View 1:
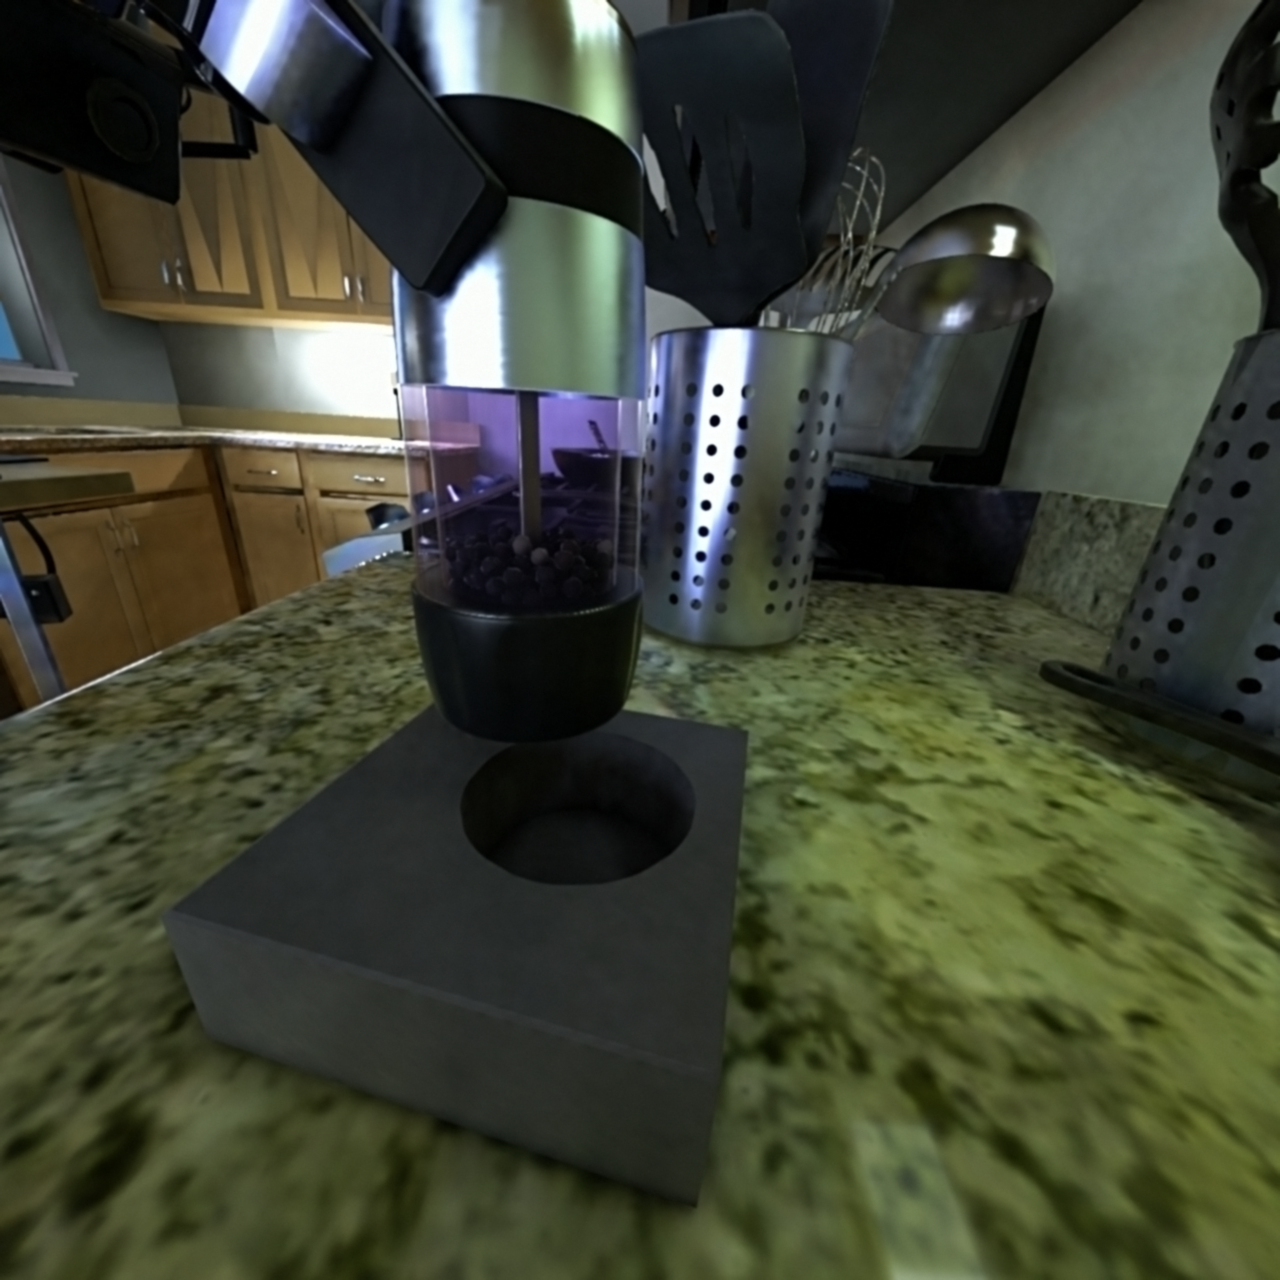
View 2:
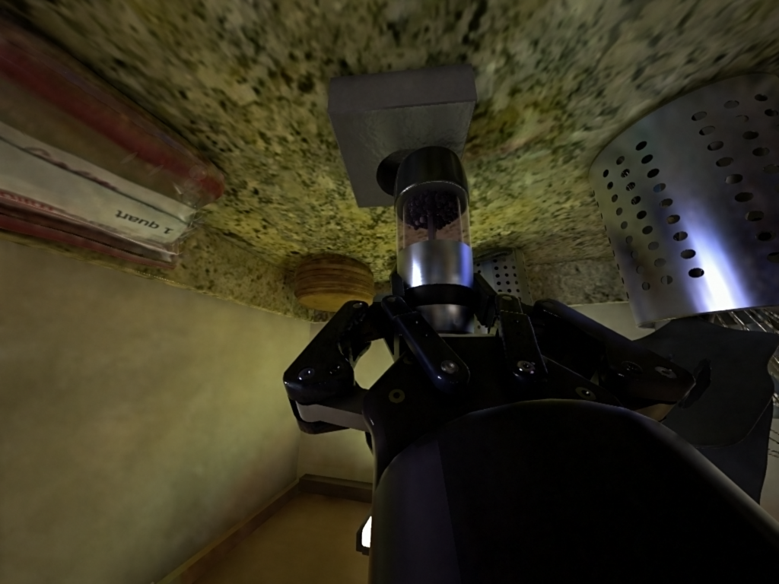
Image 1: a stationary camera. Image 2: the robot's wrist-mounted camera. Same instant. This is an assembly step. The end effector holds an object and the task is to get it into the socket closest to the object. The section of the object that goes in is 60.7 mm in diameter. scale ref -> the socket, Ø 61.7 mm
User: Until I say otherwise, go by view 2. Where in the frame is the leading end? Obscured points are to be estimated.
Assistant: (428, 172)
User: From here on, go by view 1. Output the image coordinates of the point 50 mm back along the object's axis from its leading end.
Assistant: (530, 523)
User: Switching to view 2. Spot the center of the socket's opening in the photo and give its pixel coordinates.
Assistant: (407, 176)
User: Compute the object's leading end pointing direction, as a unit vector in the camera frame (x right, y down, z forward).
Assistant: [0.01, -0.96, 0.29]
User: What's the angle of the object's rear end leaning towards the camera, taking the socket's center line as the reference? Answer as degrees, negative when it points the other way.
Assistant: 0
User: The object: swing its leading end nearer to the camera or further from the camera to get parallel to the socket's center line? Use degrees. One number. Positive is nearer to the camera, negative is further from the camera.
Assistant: 0
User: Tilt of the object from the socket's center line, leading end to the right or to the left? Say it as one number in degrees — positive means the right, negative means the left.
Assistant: +1
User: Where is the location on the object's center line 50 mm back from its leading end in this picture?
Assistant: (431, 223)
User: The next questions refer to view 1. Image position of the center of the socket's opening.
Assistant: (581, 792)
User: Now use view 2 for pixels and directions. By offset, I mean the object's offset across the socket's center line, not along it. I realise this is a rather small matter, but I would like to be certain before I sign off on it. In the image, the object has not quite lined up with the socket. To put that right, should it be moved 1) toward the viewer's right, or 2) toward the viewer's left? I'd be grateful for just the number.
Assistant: 2
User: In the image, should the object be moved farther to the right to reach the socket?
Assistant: No
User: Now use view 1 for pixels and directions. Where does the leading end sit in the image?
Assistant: (535, 694)
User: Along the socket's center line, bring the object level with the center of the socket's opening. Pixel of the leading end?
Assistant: (536, 743)
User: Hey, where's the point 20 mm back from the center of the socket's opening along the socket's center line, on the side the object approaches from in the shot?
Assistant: (582, 728)
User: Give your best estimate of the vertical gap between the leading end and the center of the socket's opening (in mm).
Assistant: 17.1 mm
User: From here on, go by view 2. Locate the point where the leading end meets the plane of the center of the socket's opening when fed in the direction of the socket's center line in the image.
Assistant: (427, 157)
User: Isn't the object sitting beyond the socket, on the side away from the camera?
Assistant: No
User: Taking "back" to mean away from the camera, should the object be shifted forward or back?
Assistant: back
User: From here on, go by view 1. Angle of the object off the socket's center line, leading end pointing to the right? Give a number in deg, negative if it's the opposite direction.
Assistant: 0
